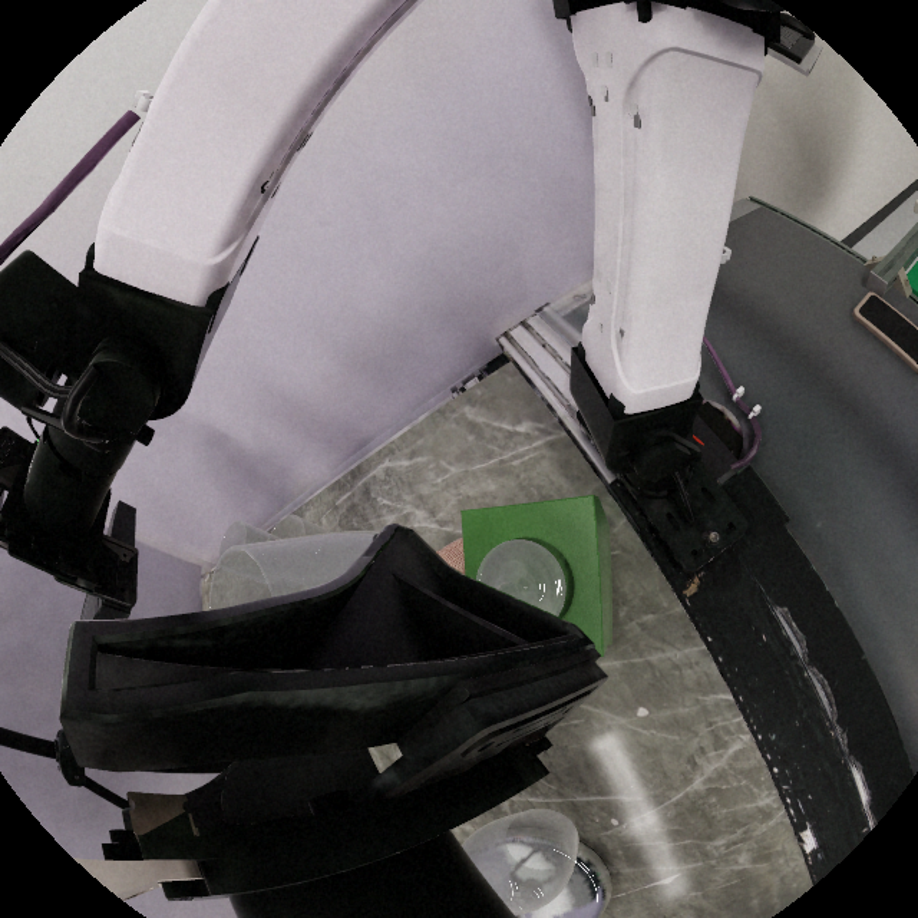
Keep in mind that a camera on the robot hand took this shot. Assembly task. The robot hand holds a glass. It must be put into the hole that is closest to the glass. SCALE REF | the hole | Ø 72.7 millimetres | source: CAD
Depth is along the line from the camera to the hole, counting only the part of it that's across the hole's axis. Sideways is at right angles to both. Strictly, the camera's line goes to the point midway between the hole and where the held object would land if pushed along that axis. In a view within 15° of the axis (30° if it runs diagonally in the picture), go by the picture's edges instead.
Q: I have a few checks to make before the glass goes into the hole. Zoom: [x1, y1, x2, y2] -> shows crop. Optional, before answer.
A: [410, 480, 600, 670]
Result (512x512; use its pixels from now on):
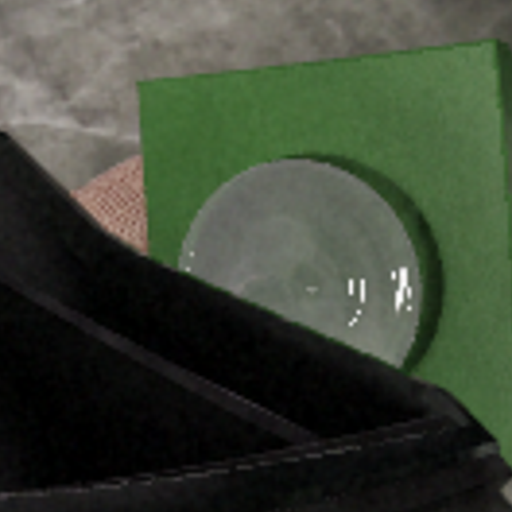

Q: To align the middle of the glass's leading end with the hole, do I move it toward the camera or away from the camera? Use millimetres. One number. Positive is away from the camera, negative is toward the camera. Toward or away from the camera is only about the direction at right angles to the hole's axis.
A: -0.2

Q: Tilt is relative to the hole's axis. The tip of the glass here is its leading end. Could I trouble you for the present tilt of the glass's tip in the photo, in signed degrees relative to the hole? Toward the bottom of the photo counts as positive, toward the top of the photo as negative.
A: +5°

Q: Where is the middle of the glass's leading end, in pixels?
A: (296, 290)

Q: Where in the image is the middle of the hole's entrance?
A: (312, 285)

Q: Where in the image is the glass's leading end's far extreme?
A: (196, 341)

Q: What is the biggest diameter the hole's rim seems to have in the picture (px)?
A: 261 px

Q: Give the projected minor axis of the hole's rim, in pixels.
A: 250 px

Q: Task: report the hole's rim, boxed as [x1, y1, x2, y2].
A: [191, 153, 443, 412]

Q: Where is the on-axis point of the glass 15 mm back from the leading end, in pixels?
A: (271, 298)

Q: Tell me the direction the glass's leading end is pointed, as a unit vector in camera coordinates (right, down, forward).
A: [0.56, 0.17, 0.81]

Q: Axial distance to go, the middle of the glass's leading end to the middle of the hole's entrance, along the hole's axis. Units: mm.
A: Hard to tell at this size: about 0 to 19 mm. A closer look would help.

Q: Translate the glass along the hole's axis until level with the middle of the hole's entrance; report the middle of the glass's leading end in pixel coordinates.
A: (310, 283)
